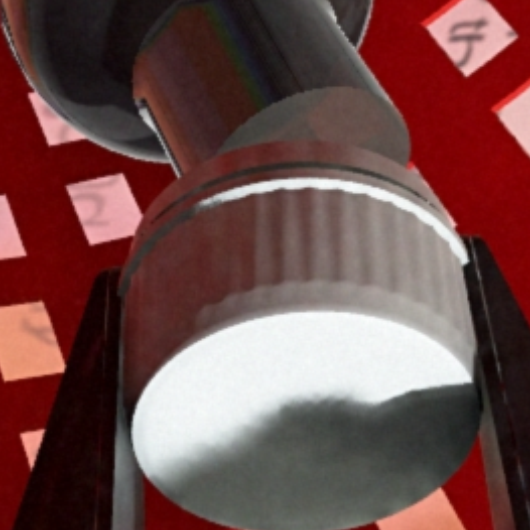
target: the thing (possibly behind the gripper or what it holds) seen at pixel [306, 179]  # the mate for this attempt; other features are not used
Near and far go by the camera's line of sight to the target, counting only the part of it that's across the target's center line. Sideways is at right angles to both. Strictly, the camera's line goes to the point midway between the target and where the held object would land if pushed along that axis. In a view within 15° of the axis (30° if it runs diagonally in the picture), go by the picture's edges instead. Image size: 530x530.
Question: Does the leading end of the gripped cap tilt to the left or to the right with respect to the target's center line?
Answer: right

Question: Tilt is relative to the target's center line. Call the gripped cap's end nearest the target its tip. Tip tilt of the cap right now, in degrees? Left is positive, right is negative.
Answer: -17°

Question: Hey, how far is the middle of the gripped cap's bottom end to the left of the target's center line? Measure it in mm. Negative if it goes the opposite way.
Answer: 5

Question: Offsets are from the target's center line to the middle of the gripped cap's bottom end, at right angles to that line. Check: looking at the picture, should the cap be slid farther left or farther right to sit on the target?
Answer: Farther right

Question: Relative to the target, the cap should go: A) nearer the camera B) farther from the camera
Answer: B

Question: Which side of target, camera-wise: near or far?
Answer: Near.
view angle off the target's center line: 47 degrees
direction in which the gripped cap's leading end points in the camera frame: [-0.06, -0.62, 0.78]
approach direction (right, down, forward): [-0.36, -0.57, 0.74]
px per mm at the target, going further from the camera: 7.2

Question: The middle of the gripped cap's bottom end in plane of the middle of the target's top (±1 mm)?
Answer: no
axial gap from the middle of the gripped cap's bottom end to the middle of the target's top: 12 mm
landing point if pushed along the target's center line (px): (244, 172)
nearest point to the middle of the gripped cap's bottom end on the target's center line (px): (356, 264)
